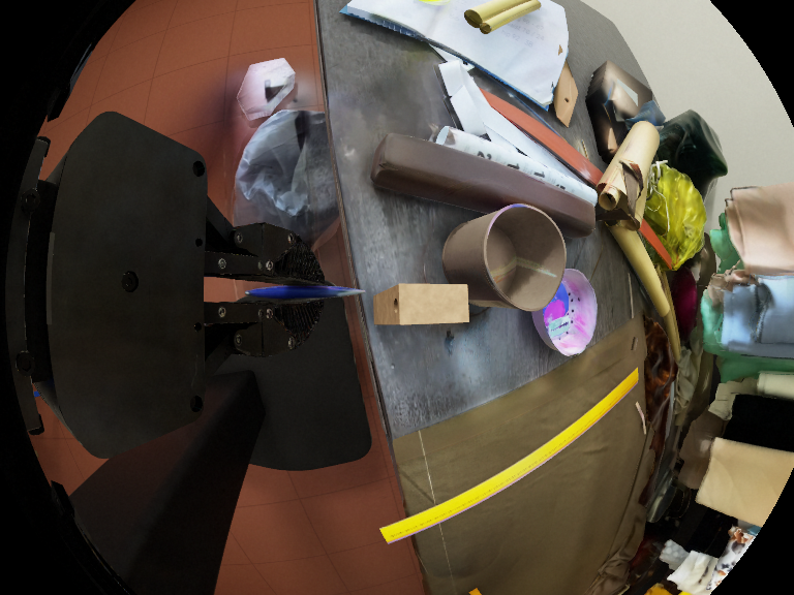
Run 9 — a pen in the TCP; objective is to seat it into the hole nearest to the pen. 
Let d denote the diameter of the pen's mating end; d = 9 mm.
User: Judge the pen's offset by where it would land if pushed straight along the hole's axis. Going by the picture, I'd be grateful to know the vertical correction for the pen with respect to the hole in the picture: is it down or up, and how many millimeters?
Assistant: Down, 9.9 mm
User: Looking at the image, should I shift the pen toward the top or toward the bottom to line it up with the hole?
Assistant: Shift it toward the bottom of the image.
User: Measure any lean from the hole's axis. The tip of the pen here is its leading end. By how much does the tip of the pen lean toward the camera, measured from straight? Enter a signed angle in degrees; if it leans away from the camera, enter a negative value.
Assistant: 5°
